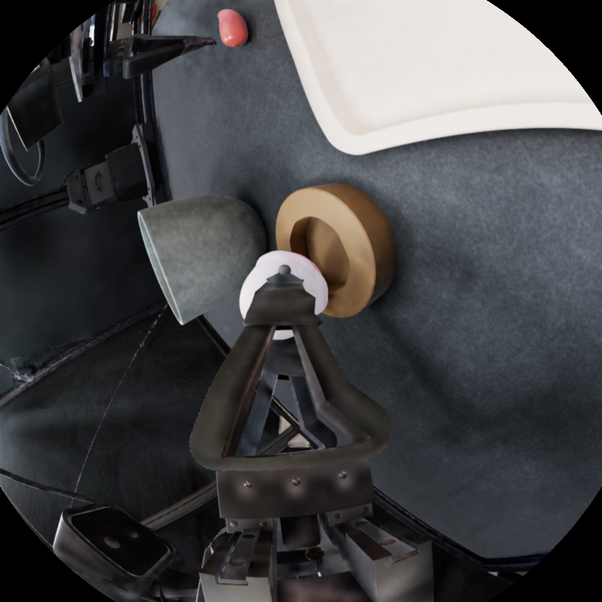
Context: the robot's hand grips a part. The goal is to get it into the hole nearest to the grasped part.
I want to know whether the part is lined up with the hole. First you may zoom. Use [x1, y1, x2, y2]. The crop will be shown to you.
[230, 190, 390, 350]
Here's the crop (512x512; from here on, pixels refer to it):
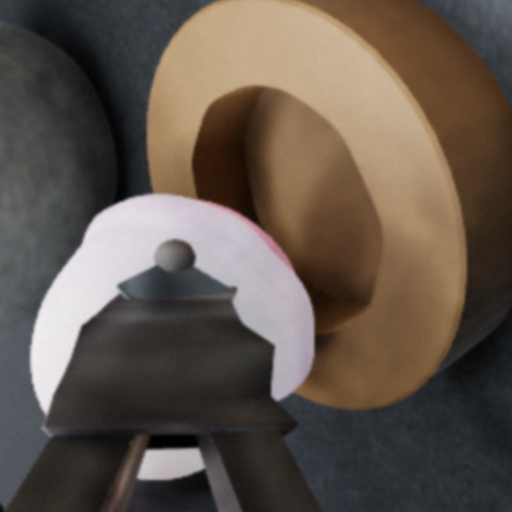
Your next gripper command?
Swing the part's back end 22° up in the image and 7° farther from the camera, pivoting on its leading end. Shift the part 4 mm up in the image and 12 mm closer to the camera. Then guide it straight in.
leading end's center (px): [222, 267]
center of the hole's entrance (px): [277, 214]
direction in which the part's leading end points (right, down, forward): [0.47, -0.71, 0.53]
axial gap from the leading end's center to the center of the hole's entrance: 8 mm
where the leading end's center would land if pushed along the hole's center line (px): [253, 251]
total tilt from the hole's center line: 23°
